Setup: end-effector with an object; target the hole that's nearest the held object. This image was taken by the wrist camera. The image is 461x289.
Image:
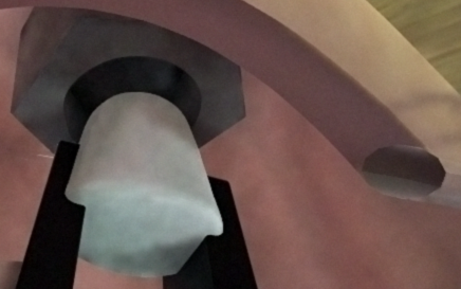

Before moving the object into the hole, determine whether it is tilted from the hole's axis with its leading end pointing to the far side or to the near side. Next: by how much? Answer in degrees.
16° to the far side
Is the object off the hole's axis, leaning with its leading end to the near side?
no
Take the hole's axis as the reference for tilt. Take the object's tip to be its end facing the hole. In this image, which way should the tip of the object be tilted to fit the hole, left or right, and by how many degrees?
Left, 6 degrees
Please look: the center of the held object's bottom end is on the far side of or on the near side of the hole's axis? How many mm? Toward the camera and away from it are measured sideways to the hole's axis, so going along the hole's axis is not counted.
2.9 mm to the far side
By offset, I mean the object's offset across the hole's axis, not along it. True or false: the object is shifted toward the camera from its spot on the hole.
False
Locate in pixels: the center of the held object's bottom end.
(137, 140)
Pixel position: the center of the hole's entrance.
(133, 116)
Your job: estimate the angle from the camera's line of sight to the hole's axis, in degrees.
48
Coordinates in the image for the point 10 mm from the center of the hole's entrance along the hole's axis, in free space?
(139, 148)
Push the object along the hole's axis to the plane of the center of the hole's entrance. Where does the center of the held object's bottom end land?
(134, 124)
